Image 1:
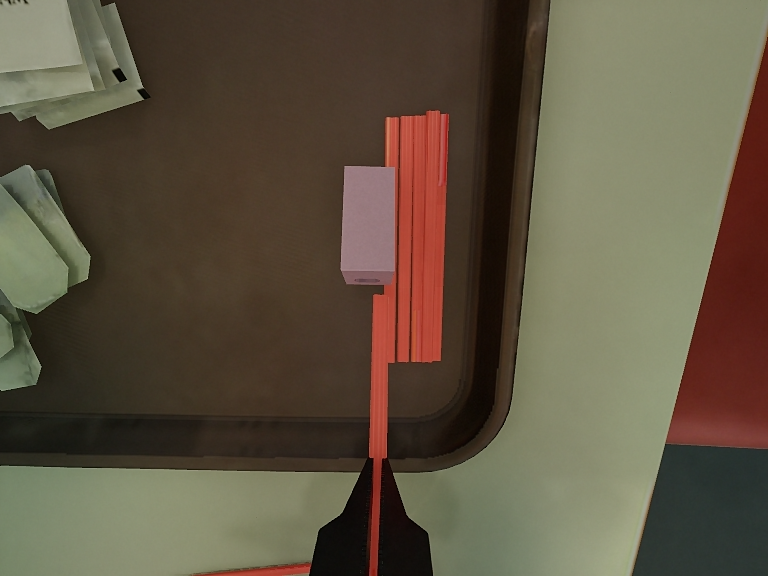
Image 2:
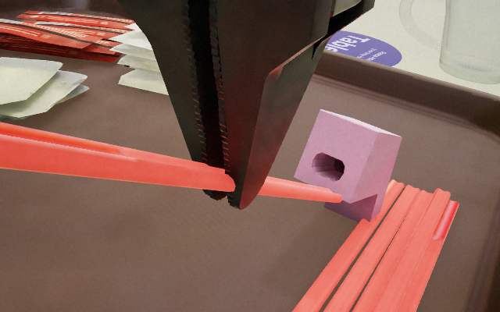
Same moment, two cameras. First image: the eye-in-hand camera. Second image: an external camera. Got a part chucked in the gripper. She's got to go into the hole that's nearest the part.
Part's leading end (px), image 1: (380, 295)
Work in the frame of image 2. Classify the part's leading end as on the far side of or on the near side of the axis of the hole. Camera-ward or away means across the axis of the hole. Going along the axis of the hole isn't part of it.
Near side
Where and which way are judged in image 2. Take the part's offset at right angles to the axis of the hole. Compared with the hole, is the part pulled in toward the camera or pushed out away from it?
Pulled in
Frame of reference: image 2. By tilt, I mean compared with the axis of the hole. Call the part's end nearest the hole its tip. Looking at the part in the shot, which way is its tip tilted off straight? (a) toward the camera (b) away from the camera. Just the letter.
b
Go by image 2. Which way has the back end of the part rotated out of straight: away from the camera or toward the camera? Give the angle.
Toward the camera, 3.4°
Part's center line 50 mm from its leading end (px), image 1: (378, 419)
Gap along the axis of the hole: 5 mm
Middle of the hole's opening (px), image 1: (367, 280)
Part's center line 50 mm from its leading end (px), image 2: (271, 186)
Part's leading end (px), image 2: (332, 195)
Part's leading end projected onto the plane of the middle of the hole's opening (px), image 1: (381, 284)
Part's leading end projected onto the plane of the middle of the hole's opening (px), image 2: (337, 194)
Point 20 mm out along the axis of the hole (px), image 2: (306, 168)
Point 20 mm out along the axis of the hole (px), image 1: (366, 328)
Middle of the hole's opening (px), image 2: (327, 166)
